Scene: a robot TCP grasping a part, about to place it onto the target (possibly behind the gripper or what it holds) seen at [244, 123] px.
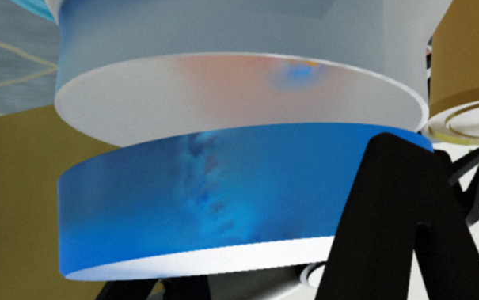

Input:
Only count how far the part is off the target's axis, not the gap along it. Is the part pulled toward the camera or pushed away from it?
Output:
pushed
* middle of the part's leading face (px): (249, 175)
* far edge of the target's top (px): (244, 163)
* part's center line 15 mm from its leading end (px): (256, 245)
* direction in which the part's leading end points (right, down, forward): [-0.11, -0.96, 0.24]
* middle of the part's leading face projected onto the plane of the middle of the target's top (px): (250, 139)
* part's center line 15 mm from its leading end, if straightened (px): (247, 245)
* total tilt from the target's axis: 7°
